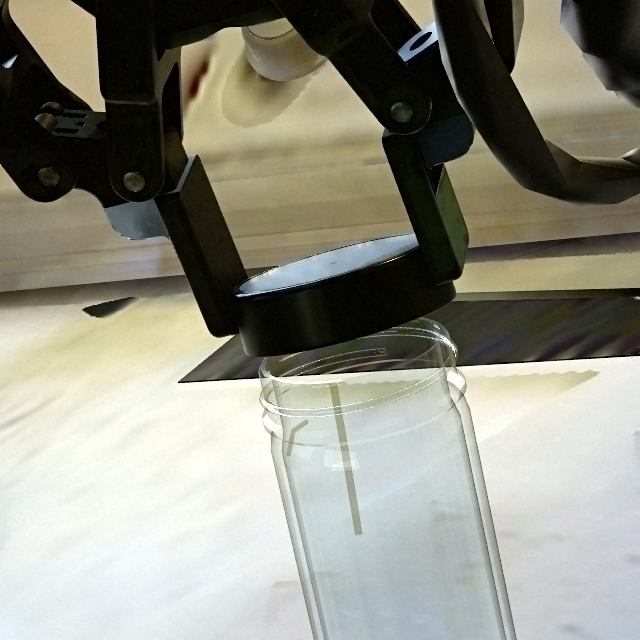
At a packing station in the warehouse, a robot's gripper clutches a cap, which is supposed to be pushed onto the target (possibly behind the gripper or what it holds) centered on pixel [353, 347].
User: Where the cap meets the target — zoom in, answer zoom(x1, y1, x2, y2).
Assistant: zoom(140, 170, 460, 490)
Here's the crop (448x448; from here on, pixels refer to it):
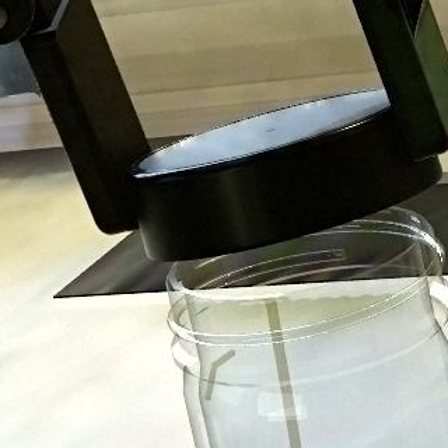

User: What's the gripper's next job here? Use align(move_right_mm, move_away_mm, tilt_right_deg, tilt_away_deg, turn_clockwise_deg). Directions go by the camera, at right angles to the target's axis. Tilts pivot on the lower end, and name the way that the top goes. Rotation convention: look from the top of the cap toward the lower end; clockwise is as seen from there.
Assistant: align(-0.6, -0.2, 4, -9, 0)

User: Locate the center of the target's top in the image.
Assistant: [298, 249]

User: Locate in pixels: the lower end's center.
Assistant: [295, 214]

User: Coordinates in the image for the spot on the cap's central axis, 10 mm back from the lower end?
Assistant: [278, 155]

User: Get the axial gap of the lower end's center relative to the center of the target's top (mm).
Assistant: 5.8

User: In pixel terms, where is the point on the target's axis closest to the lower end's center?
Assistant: [291, 215]

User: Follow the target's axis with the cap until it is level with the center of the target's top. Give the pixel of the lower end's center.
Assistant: [301, 248]

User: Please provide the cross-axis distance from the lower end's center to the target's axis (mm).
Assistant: 0.6
